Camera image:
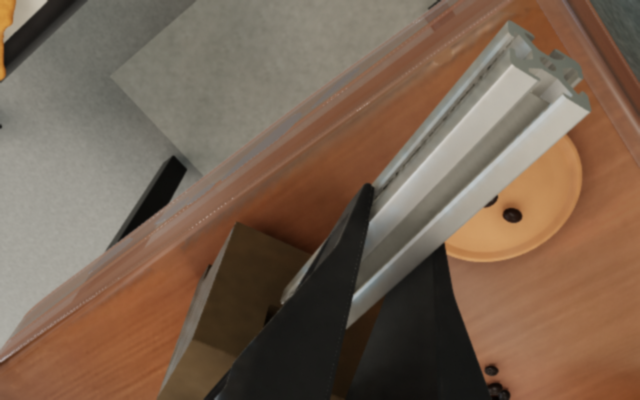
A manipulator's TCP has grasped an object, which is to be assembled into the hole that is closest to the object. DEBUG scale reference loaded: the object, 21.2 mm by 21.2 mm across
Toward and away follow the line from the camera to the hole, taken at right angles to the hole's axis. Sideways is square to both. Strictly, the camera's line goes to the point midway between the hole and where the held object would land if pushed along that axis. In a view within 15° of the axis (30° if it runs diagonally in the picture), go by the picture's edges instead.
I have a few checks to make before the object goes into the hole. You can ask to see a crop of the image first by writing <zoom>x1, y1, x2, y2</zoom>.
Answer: <zoom>200, 130, 470, 400</zoom>
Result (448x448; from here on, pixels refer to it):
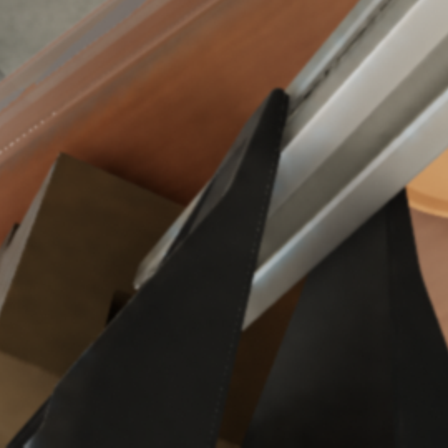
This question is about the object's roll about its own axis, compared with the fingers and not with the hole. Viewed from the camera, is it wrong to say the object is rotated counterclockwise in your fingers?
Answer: Yes
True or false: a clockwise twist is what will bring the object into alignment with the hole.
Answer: False
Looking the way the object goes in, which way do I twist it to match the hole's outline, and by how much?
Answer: Counterclockwise, 2°
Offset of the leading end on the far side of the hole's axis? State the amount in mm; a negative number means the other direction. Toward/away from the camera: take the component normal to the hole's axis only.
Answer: 3
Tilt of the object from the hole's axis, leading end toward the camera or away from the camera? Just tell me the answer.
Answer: away
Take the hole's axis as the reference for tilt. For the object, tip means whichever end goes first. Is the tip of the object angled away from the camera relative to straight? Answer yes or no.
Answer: yes
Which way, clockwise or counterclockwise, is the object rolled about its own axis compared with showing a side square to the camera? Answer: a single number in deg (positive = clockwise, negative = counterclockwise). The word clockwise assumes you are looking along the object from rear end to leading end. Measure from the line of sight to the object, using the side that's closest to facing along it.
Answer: -24
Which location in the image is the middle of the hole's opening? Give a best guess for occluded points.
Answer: (148, 341)
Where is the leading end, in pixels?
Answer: (168, 315)
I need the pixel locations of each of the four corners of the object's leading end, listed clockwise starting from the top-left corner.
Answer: (140, 260), (217, 297), (198, 373), (116, 335)
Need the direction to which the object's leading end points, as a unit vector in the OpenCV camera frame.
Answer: [-0.43, 0.58, 0.69]
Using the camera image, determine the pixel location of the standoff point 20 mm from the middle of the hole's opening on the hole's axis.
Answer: (184, 295)
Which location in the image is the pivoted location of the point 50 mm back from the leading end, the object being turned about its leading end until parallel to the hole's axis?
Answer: (273, 183)
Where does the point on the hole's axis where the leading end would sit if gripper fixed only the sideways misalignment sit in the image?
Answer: (162, 323)
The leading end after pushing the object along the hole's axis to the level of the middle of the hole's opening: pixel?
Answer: (154, 333)
